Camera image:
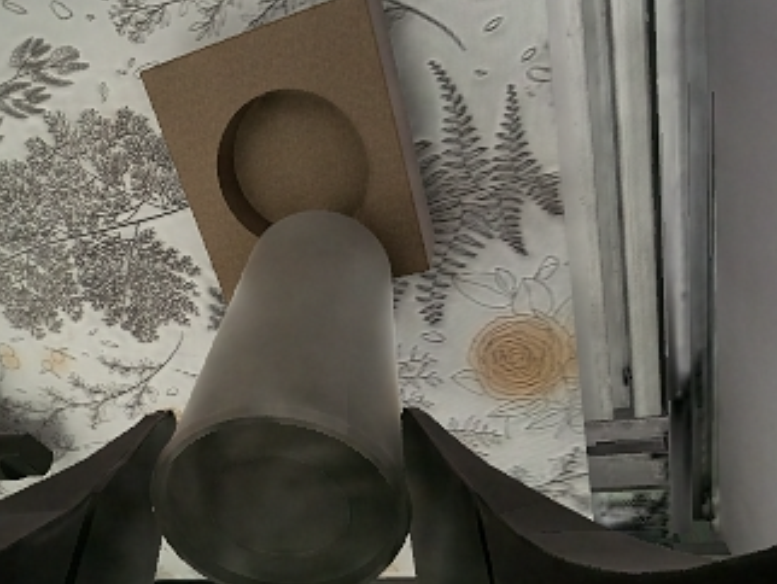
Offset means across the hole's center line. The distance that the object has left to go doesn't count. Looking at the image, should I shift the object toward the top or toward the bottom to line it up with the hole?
Shift it toward the top of the image.

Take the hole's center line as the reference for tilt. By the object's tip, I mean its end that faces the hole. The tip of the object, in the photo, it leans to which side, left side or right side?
left

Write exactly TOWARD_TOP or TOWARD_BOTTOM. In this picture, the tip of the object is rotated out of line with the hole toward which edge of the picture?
TOWARD_TOP

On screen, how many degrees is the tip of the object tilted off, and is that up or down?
3°, up

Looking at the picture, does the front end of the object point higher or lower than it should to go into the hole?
higher

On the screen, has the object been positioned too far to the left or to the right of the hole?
It has been positioned too far to the right.

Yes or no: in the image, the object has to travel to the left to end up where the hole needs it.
Yes
